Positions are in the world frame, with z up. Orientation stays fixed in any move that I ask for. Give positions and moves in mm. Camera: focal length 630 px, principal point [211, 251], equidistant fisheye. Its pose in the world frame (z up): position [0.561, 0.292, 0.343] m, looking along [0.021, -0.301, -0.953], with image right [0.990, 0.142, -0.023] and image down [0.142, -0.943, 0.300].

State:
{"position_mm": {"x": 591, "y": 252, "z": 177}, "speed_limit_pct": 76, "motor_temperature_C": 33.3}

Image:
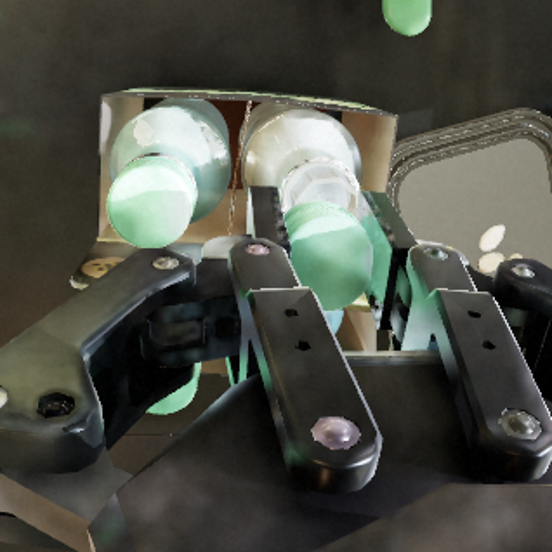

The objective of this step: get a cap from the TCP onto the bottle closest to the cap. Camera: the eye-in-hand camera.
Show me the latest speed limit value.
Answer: 76%
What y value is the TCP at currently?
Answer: 252
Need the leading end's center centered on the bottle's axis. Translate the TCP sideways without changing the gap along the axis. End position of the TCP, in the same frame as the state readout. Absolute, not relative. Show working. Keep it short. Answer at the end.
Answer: Now at {"x": 591, "y": 252, "z": 177}
Move by {"x": 5, "y": 6, "z": 0}
x: 591 + 5 = 596
y: 252 + 6 = 258
z: 177 + 0 = 177
Answer: {"x": 596, "y": 258, "z": 177}
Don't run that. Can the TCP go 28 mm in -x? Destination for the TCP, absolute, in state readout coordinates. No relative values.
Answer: {"x": 563, "y": 252, "z": 177}
